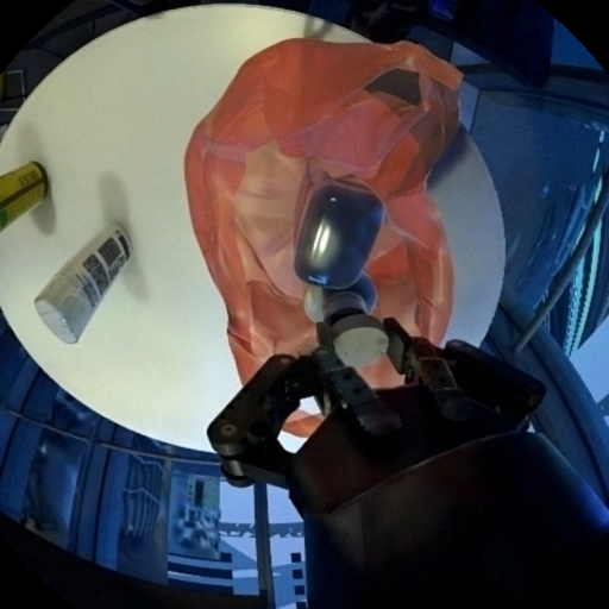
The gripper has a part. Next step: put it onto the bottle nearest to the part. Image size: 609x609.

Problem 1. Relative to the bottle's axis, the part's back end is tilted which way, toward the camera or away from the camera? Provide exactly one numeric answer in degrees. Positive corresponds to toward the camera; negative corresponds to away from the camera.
5

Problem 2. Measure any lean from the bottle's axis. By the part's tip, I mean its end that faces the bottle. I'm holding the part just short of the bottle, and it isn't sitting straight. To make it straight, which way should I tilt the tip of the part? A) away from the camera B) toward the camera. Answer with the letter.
B

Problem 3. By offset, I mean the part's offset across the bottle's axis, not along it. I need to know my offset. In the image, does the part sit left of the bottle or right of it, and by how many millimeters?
Right of it, 3.9 mm

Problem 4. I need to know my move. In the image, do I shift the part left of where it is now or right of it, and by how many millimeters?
Left of it, 3.9 mm
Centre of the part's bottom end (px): [356, 337]
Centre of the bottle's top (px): [346, 324]
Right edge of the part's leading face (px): [384, 329]
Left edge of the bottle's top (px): [324, 329]
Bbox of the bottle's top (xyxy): [324, 307, 368, 338]
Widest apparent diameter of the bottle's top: 45 px
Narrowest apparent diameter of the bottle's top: 30 px
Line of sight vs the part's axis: 47°
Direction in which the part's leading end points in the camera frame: [-0.04, -0.61, 0.79]
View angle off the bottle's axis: 48°
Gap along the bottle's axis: 12.9 mm
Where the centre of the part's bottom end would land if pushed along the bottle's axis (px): [352, 323]
